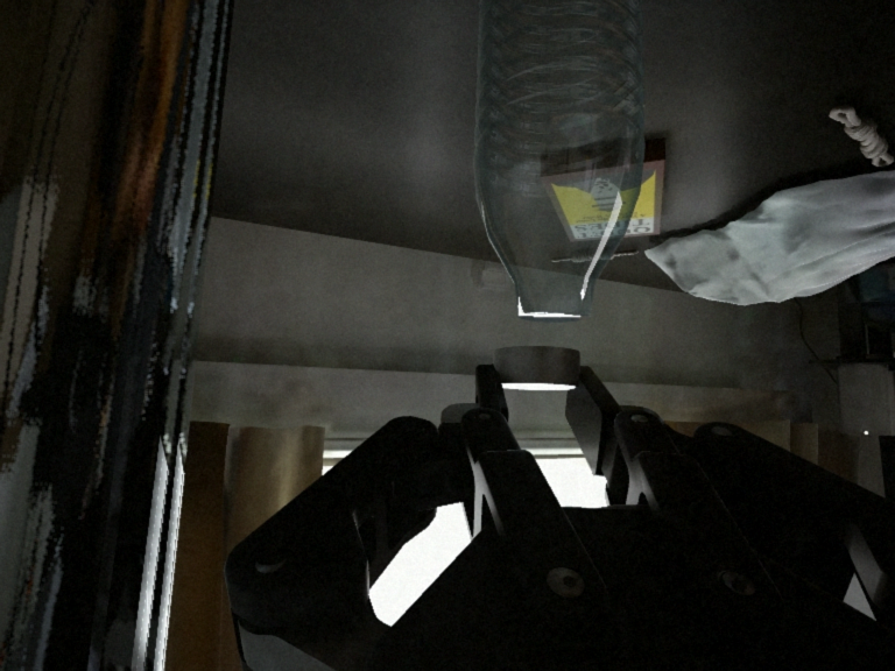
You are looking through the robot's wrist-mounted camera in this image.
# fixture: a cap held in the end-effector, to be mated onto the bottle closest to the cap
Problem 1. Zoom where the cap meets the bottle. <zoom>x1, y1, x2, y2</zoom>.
<zoom>430, 290, 630, 490</zoom>
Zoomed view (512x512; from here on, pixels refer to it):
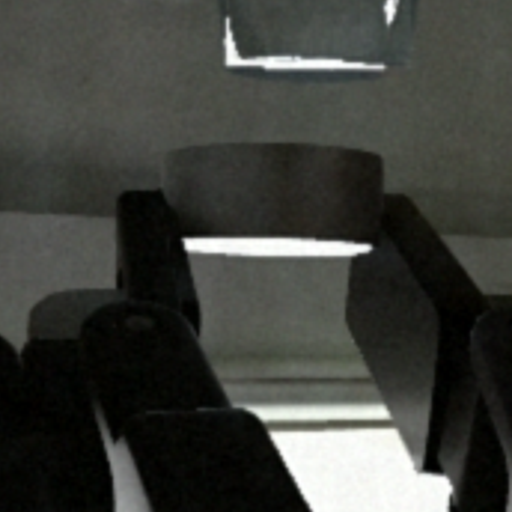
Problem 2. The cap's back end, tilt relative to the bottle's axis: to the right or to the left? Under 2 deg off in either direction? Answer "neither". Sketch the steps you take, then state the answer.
Leading end at (270, 159)
10 mm back along its center line: (270, 232)
If it were straight, that would be at (269, 233)
The difference has a component of 0.5 px to the right
At about 7.51 px/mm, that's 0.5 / 7.51 = 0.1 mm
Its back end leans asin(0.1 / 10) = 1° that way, so its leading end points to the left
Answer: neither
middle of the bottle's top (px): (316, 68)
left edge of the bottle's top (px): (223, 68)
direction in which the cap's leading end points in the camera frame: [0.04, -0.98, 0.18]
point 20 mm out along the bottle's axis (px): (314, 213)
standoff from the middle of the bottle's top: 13.0 mm
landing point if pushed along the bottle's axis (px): (272, 66)
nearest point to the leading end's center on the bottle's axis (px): (315, 161)
